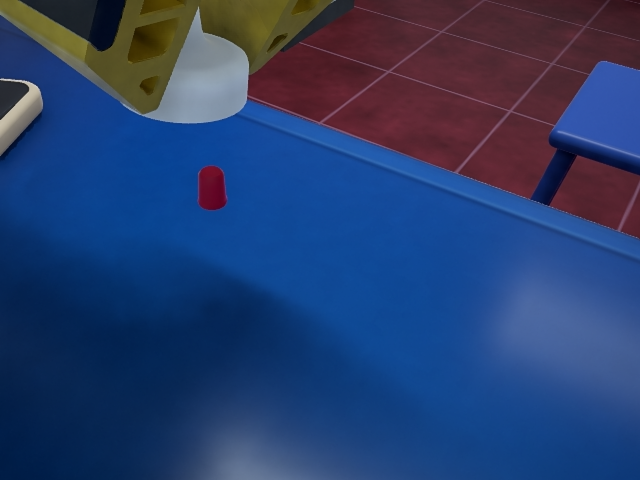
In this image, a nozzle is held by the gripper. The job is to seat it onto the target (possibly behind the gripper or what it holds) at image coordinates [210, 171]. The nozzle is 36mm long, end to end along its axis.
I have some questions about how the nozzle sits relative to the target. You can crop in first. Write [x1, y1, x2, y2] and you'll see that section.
[60, 20, 300, 260]
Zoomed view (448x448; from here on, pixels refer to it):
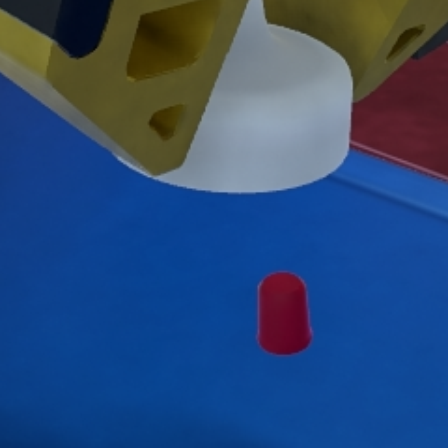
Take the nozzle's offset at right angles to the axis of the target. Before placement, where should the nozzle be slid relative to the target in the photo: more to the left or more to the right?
It should be slid more to the right.
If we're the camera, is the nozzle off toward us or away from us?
toward us
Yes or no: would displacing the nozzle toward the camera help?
No
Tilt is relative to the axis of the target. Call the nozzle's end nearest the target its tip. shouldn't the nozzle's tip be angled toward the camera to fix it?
no
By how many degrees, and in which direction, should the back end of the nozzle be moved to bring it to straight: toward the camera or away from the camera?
4°, toward the camera
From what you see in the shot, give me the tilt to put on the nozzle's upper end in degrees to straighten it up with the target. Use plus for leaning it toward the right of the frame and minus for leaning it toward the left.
-5°
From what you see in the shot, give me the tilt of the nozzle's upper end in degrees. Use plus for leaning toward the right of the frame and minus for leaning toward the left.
5°
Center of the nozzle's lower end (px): [229, 139]
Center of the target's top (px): [281, 282]
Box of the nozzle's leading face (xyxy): [105, 92, 348, 193]
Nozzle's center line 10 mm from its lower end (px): [229, 67]
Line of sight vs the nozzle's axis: 66°
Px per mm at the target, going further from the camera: 3.8
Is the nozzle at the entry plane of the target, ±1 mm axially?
No
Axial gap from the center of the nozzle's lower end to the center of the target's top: 25.1 mm
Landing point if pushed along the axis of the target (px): [241, 292]
